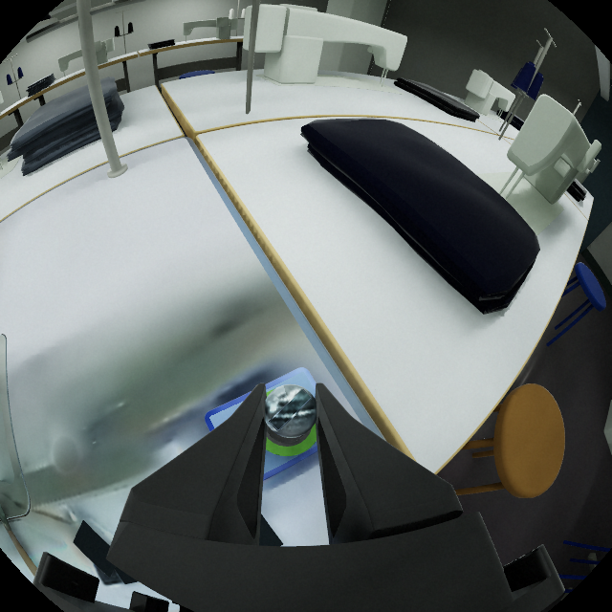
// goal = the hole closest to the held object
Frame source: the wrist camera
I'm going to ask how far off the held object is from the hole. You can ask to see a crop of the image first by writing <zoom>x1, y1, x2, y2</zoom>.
<zoom>240, 370, 340, 470</zoom>
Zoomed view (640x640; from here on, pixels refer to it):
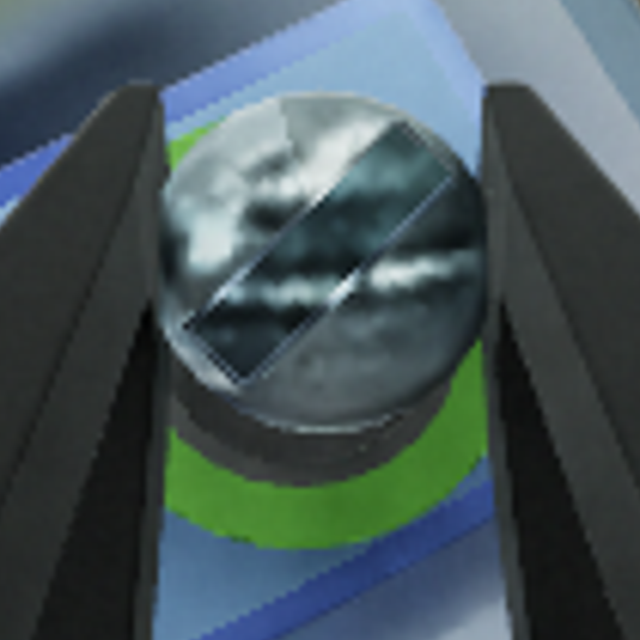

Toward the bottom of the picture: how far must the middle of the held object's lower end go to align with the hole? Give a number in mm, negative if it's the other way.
+1.7

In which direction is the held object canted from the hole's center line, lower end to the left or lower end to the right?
right

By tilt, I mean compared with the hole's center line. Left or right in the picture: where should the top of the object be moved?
Right

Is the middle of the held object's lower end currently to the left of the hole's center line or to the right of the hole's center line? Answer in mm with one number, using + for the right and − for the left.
+0.1

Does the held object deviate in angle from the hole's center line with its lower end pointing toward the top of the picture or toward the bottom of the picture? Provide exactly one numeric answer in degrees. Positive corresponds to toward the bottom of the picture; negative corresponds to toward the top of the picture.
-1
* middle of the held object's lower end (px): x=323, y=273
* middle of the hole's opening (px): x=298, y=325
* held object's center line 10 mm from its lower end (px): x=322, y=256
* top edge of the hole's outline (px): x=301, y=187
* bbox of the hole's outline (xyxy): [153, 186, 441, 466]
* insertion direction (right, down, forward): [-0.14, 0.50, 0.86]
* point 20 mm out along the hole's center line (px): x=319, y=299
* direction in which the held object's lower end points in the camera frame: [-0.05, 0.49, 0.87]

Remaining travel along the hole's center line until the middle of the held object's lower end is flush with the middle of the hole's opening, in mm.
Can't tell exactly when looking along the axis: about 10 to 26 mm. A look from the side would help.
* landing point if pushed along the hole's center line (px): x=299, y=306
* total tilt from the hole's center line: 5 deg
